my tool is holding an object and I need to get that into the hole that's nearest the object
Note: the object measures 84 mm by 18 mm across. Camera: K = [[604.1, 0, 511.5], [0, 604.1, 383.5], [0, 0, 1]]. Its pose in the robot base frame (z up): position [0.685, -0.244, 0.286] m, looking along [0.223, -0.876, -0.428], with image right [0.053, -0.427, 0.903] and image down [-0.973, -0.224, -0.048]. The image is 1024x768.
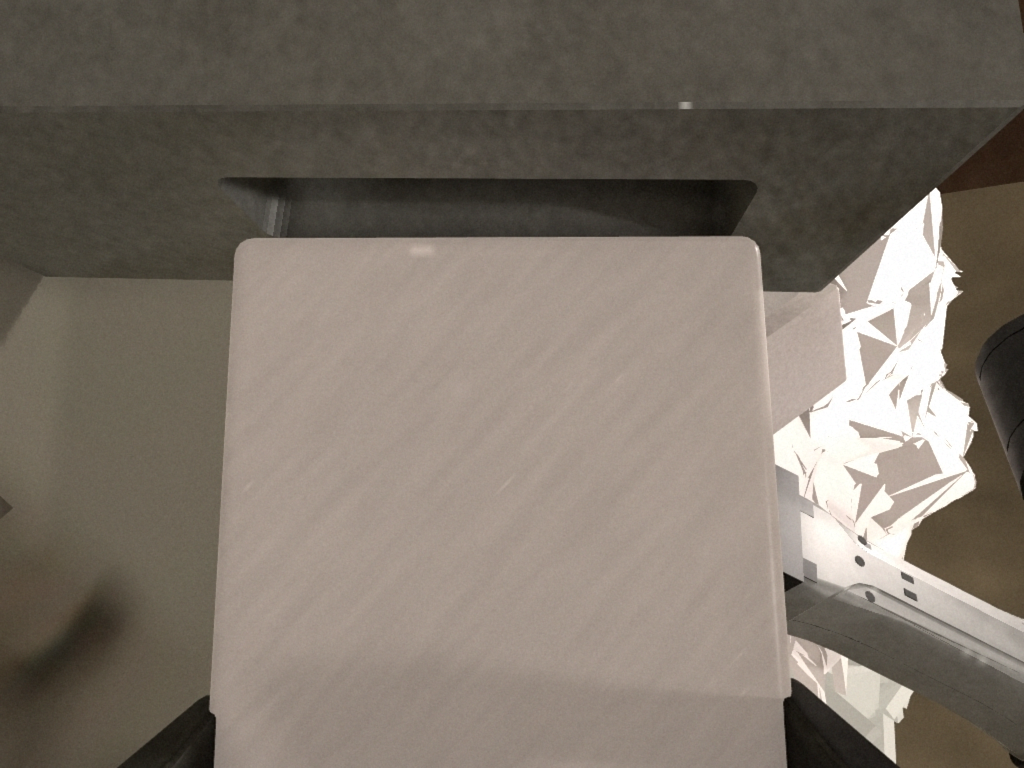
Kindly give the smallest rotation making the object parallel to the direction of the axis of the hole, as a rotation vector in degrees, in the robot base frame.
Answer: [0, -1, -6]
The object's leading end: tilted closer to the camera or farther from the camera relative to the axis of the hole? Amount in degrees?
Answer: Closer, 4.6 degrees
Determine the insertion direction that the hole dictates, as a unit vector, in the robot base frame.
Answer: [1.00, 0.00, 0.00]
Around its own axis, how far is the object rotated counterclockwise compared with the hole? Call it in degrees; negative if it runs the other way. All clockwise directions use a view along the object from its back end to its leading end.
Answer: -5.5
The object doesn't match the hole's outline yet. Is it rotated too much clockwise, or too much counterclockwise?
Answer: It's rotated too much clockwise.
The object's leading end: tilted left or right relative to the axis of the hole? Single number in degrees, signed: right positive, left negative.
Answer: -4.0
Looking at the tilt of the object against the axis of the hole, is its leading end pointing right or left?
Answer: Left
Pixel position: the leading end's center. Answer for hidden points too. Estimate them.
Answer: (499, 251)
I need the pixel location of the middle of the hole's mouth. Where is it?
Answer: (483, 213)
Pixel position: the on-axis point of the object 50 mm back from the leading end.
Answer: (501, 552)
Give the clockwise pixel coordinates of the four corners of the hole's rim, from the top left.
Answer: (208, 177), (764, 179), (725, 244), (270, 238)
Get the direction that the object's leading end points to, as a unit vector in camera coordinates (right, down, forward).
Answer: [-0.01, -0.99, 0.14]
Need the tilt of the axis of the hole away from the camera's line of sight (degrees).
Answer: 61.5 degrees
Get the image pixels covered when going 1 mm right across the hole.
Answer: 5.8
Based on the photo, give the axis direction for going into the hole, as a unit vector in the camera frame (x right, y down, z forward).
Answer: [0.05, -0.97, 0.22]
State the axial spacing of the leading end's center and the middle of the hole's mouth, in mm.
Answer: 7 mm
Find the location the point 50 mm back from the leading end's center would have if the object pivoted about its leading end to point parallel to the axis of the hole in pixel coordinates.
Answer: (480, 554)
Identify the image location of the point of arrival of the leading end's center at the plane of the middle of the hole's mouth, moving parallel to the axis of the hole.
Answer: (501, 213)
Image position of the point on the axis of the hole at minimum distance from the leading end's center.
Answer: (481, 251)
